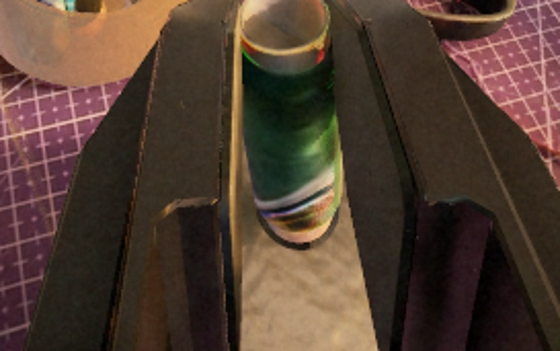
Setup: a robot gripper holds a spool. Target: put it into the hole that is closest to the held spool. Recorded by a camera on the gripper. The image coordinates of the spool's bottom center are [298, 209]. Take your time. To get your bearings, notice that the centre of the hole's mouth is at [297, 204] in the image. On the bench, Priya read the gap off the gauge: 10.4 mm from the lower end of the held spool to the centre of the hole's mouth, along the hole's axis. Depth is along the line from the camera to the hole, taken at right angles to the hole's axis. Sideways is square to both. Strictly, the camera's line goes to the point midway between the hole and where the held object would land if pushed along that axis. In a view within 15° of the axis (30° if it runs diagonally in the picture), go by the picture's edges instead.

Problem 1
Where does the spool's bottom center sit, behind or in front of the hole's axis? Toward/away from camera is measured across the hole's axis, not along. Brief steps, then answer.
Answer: Bottom at [298, 209], hole at [297, 204]
Gap along the axis ≈ 10.4 mm
Pushed straight in, it lands at [289, 223]
Its miss has a component of 20.2 px toward the viewer
Scale that way ≈ 4.69 px/mm
Offset = 20.2 / 4.69 = 4.3 mm
Answer: In front

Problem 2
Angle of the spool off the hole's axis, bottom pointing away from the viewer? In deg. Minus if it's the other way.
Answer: -4

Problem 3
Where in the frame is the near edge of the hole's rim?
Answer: [274, 241]

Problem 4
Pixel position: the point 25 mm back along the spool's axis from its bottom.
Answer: [292, 138]

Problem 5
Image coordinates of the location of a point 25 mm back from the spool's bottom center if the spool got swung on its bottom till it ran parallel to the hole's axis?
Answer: [324, 167]
